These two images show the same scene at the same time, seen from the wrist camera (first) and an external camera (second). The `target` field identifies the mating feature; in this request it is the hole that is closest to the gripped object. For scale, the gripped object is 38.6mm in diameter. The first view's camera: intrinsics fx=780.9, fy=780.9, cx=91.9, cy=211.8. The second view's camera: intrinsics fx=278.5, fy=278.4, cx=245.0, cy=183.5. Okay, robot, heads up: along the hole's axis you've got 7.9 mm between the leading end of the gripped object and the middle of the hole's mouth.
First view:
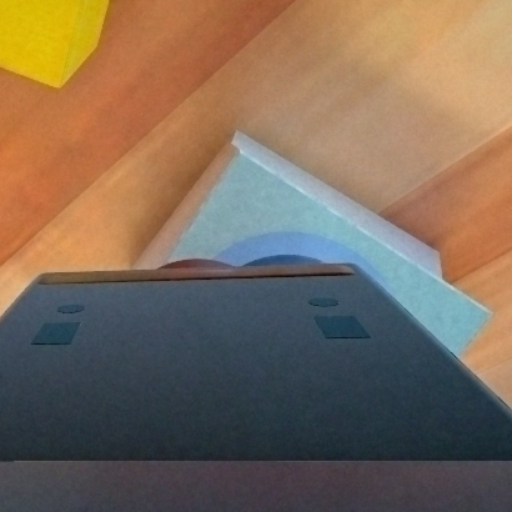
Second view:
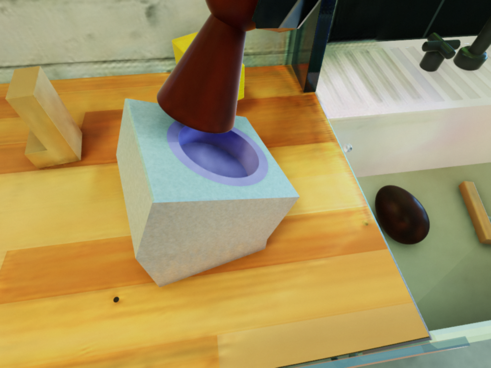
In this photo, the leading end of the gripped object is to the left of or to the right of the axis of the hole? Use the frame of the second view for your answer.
Left
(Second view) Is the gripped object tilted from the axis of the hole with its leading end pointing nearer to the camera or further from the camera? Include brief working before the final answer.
Leading end at [196, 111]
30 mm back along its center line: [218, 50]
If it were straight, that would be at [217, 50]
The difference has a component of 0.9 px further from the camera
At about 0.69 px/mm, that's 0.9 / 0.69 = 1.3 mm
Its tail end leans asin(1.3 / 30) = 2° that way, so its leading end points nearer to the camera
So: Nearer
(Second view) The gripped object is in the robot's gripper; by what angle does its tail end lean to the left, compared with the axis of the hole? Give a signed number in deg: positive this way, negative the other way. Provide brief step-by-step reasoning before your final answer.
Leading end at [196, 111]
30 mm back along its center line: [218, 50]
If it were straight, that would be at [217, 50]
The difference has a component of 1.1 px to the right
At about 2.44 px/mm, that's 1.1 / 2.44 = 0.5 mm
Its tail end leans asin(0.5 / 30) = 1° that way, so its leading end points to the left
So: -1
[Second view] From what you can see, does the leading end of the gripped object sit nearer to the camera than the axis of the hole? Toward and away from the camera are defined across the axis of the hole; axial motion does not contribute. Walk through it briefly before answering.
The second view: leading end at [196, 111], hole at [220, 148]
The first view: leading end at [198, 344], hole at [286, 344]
Let g be the gap along the axis, d the offset away from the second view's camera, and s the offset to the right in the second view
s ≈ -17.1 mm
In the second view it looks 11.5 mm out along the axis: 0.85 g + 0.53 d + 0.04 s = 11.5
In the first view it looks -6.4 mm out along the axis: 0.3 g - 0.95 d - 0.06 s = -6.4
Solving: g = 7.9 mm, d = 10.3 mm
So: No
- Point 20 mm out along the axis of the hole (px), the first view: [298, 372]
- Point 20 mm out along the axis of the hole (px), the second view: [236, 113]
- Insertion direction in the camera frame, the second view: [-0.40, 0.70, 0.60]
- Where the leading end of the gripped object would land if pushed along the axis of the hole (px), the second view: [192, 124]
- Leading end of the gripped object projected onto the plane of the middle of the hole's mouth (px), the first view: [198, 334]
